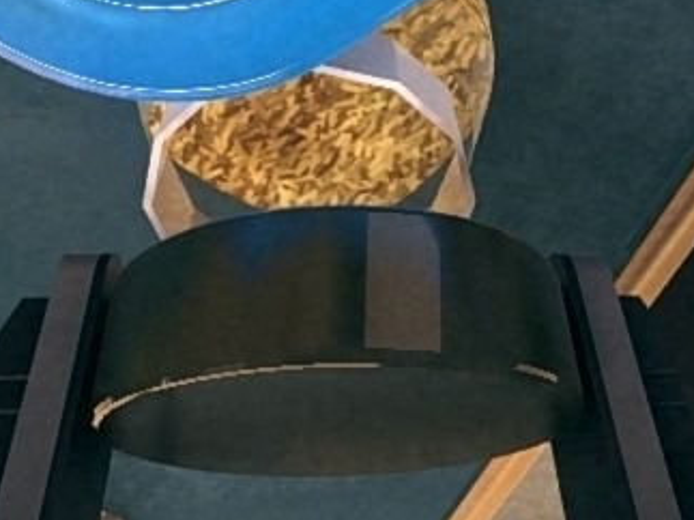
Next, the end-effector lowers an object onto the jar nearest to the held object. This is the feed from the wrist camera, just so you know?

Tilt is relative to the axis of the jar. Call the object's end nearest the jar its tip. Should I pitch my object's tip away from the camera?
Yes.
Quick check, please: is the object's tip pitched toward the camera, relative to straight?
Yes
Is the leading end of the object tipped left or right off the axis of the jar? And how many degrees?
1° left
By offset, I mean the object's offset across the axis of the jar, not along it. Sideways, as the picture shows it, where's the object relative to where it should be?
Too far right
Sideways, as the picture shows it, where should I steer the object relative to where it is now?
Further left
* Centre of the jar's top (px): [310, 204]
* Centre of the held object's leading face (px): [337, 302]
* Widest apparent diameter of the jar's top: 329 px
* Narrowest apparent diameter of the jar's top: 249 px
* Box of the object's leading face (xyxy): [114, 200, 557, 366]
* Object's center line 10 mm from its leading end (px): [338, 374]
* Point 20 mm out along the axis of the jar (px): [306, 296]
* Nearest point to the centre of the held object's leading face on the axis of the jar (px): [306, 304]
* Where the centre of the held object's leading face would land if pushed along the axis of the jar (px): [337, 202]
